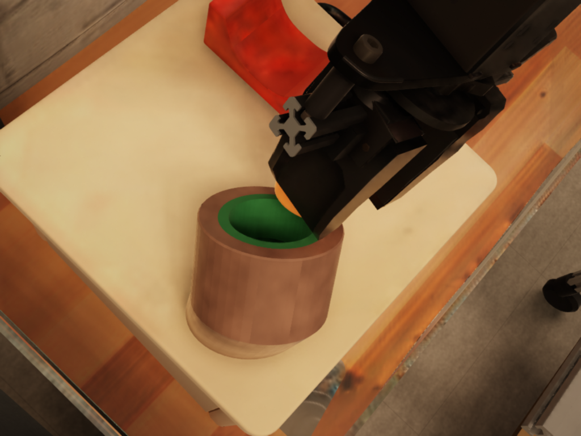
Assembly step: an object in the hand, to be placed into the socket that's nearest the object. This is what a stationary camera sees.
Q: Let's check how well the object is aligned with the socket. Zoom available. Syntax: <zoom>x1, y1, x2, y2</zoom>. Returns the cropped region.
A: <zoom>200, 70, 450, 320</zoom>
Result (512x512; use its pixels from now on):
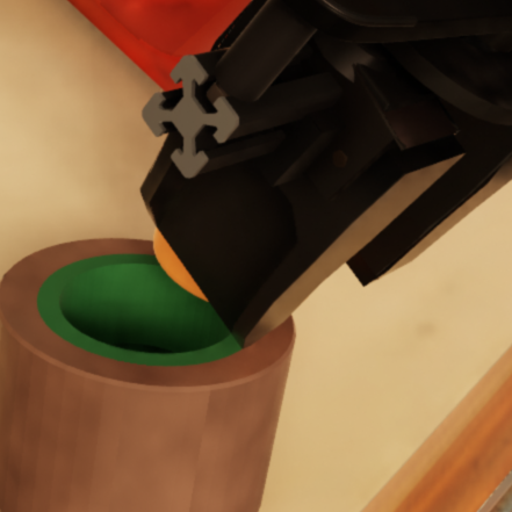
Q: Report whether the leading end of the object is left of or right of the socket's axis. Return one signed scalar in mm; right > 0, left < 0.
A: 11.7
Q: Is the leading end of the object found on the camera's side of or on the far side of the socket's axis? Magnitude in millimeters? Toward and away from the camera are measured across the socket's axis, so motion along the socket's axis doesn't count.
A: far side, 8.7 mm
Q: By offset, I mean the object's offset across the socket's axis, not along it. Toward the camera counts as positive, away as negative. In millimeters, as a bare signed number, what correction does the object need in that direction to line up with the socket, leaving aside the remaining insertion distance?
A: 8.7
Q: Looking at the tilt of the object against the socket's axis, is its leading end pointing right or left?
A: left
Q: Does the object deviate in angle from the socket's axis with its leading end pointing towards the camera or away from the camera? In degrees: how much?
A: away, 6.6°
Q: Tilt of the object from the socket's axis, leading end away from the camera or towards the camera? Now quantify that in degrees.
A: away, 6.6°
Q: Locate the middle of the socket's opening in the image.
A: (147, 305)
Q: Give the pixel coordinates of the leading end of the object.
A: (231, 262)
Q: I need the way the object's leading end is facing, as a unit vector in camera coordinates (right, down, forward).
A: [-0.29, 0.77, 0.57]
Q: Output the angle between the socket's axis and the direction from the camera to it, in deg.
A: 61.3°
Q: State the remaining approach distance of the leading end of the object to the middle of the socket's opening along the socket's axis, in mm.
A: 5.3 mm
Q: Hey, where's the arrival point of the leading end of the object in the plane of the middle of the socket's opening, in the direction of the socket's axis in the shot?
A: (225, 292)
